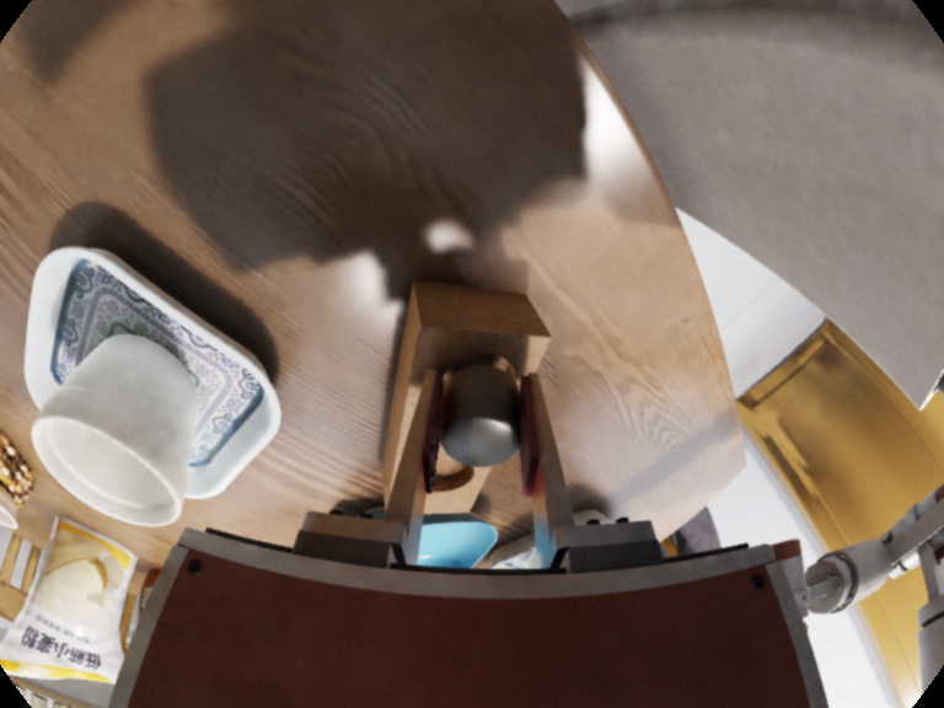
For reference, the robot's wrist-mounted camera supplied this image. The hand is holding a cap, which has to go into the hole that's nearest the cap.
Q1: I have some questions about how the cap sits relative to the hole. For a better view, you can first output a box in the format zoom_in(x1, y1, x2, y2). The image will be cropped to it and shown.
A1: zoom_in(430, 310, 580, 460)
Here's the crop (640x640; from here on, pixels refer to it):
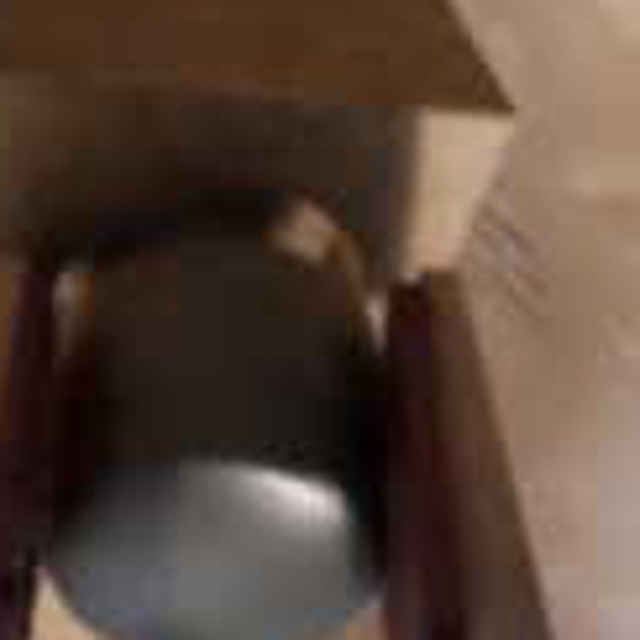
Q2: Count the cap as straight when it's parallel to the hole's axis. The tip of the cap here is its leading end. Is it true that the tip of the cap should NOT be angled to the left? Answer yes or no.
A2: no
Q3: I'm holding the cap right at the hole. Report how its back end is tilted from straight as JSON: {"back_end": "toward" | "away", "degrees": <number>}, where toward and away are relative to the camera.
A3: {"back_end": "toward", "degrees": 5}
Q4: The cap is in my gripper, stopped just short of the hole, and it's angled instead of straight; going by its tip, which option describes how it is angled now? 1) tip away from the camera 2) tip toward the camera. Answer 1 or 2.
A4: 1
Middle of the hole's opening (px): (205, 314)
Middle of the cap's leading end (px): (219, 363)
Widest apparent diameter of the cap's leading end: 320 px
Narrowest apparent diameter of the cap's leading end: 234 px
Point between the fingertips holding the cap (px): (220, 363)
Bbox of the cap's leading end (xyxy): [60, 238, 380, 473]
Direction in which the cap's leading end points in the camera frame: [0.03, -0.60, 0.80]
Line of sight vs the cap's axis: 43°
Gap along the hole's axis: 7.2 mm
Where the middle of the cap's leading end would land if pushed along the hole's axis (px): (204, 313)
